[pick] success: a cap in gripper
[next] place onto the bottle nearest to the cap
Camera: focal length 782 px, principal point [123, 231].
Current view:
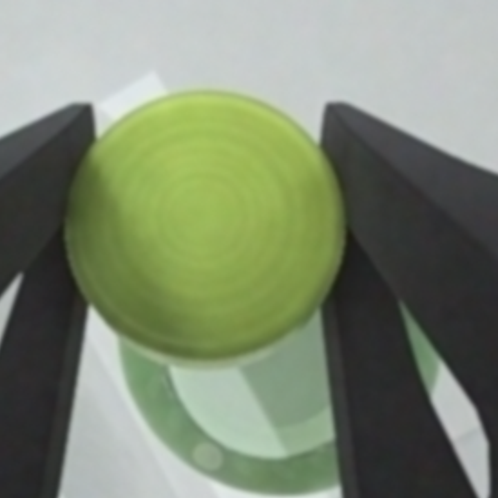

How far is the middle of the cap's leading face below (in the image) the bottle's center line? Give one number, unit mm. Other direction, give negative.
-16.2
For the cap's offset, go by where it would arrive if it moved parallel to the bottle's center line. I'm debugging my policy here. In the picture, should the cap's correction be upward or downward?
Downward
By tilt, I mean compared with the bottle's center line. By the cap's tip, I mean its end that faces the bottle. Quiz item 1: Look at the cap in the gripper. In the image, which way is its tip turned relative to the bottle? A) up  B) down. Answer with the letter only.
B
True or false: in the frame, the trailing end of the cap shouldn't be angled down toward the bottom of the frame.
False
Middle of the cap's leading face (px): [204, 241]
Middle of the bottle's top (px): [266, 363]
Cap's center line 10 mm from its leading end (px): [202, 220]
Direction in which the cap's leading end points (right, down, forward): [0.12, 0.23, 0.96]
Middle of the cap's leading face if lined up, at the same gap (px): [262, 381]
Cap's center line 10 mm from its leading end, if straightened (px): [193, 239]
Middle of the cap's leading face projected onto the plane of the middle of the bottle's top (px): [217, 244]
